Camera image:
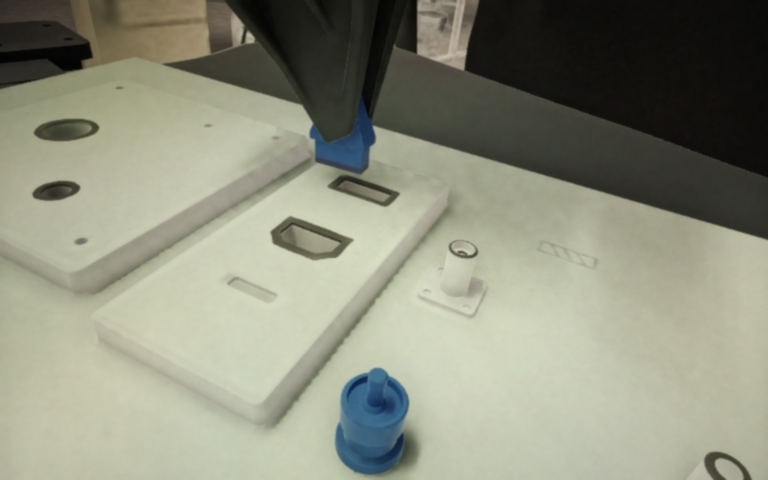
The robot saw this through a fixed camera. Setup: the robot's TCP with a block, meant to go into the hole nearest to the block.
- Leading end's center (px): (341, 164)
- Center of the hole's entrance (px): (364, 189)
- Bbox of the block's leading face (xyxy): [314, 155, 368, 174]
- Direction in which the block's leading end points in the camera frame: [-0.08, 0.82, 0.57]
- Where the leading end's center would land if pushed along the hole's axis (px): (340, 180)

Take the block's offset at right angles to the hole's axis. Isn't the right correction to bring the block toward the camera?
Yes

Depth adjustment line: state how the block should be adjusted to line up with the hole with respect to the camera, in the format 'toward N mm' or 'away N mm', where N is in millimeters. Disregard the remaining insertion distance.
toward 5.5 mm

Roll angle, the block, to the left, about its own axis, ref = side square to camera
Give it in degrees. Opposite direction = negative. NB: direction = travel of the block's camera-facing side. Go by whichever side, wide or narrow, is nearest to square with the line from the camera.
27

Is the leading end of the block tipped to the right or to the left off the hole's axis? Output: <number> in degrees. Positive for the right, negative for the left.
1

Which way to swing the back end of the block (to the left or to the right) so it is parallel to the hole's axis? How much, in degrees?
Right, 1°

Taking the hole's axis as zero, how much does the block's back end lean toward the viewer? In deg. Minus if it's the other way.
0

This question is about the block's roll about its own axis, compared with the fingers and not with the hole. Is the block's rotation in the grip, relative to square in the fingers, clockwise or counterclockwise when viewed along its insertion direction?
Counterclockwise

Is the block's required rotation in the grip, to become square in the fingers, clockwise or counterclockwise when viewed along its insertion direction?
Clockwise

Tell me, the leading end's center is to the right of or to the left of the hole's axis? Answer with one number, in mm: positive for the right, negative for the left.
-8.7
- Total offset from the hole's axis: 10.3 mm
